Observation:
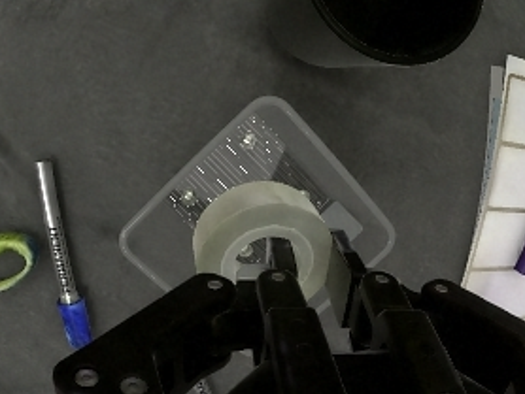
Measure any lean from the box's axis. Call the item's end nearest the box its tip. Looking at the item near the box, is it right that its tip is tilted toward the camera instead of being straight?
Yes
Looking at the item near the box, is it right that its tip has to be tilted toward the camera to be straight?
No
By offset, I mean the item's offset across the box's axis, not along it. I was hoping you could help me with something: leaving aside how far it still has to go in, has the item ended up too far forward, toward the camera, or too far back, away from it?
forward
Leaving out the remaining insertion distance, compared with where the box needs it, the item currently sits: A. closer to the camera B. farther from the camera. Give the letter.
A
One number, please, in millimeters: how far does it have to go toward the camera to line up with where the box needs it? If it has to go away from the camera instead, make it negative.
-11.0 mm
